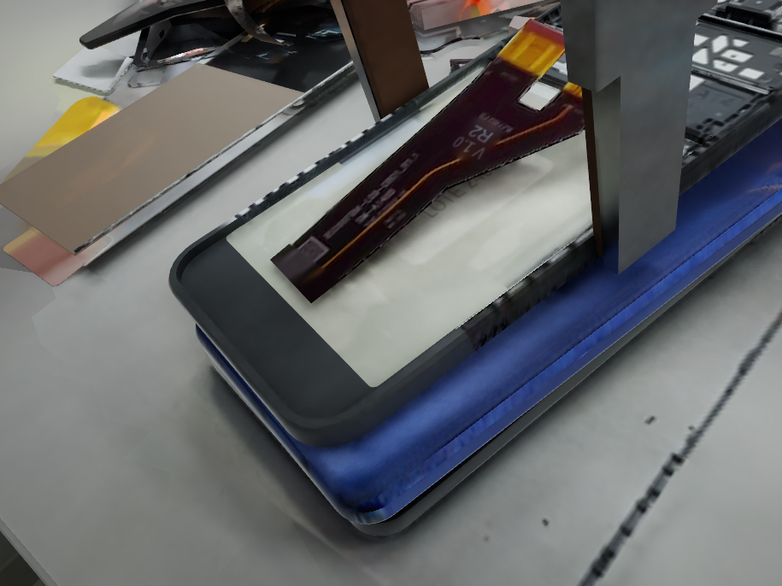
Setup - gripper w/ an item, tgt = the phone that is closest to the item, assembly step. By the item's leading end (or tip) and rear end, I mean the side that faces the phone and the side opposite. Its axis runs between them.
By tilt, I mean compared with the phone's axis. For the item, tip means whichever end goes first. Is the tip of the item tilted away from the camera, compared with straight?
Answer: Yes
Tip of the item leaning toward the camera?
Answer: No
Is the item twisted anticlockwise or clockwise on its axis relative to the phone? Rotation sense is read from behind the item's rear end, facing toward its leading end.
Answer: clockwise
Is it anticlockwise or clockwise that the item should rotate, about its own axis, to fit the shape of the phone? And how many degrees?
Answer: anticlockwise, 2 degrees
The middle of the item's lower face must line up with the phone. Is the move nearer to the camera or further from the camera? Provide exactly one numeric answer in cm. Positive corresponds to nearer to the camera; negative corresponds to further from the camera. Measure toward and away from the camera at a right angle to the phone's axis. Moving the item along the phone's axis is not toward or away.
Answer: 0.75
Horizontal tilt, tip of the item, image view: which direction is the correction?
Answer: Left
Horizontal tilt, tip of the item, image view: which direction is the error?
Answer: Right
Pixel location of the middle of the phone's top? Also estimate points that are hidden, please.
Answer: (529, 211)
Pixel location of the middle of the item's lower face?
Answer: (504, 172)
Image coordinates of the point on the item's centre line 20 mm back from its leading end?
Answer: (494, 101)
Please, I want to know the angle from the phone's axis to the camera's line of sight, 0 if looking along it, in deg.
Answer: 52 degrees
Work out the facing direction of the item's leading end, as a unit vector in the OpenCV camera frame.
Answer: [0.28, 0.63, 0.72]
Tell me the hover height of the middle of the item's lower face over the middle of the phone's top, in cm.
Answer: 0.69 cm
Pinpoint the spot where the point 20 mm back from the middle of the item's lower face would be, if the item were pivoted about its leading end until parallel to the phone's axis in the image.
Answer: (498, 98)
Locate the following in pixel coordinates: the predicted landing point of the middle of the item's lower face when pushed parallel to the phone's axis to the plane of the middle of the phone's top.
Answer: (506, 195)
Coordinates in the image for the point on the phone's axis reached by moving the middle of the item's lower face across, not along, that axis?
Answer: (528, 188)
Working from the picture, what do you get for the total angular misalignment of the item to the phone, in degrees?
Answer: 4 degrees
